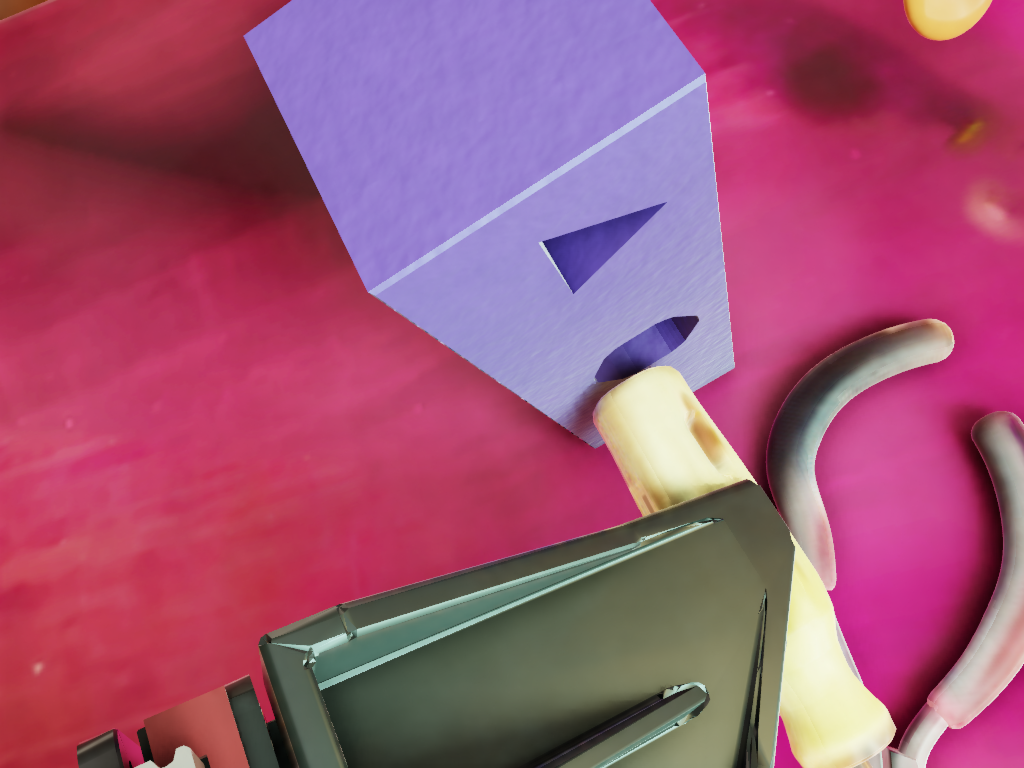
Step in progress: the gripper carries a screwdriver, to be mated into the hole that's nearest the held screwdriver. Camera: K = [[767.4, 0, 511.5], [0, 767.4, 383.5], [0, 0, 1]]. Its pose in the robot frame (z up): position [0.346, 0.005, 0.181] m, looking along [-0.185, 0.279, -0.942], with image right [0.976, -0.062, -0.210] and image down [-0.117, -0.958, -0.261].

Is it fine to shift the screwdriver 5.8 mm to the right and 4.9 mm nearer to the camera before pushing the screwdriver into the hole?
Yes. It's already straight, so go ahead.

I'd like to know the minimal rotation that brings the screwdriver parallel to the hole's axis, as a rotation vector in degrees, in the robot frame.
[-1, 0, -1]

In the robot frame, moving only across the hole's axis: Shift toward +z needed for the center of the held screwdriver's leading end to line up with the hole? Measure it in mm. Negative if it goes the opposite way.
5.4

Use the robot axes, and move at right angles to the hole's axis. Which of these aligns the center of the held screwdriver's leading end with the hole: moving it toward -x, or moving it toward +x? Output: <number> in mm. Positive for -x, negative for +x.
-4.9

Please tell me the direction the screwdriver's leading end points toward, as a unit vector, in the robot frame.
[-0.41, 0.91, 0.01]

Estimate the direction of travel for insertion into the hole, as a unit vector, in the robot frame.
[-0.40, 0.92, 0.00]

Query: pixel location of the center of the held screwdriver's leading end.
(630, 389)

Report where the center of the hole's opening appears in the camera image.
(646, 349)

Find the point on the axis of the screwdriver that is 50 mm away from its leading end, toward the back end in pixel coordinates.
(789, 650)

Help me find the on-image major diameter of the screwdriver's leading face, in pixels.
96 px

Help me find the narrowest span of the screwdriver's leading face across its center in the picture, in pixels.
23 px

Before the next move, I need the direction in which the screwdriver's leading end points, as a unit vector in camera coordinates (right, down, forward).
[-0.46, -0.83, 0.32]

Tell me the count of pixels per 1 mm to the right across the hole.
5.8

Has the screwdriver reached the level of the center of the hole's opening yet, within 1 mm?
no

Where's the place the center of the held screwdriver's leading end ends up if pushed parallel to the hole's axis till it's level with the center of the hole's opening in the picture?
(621, 373)
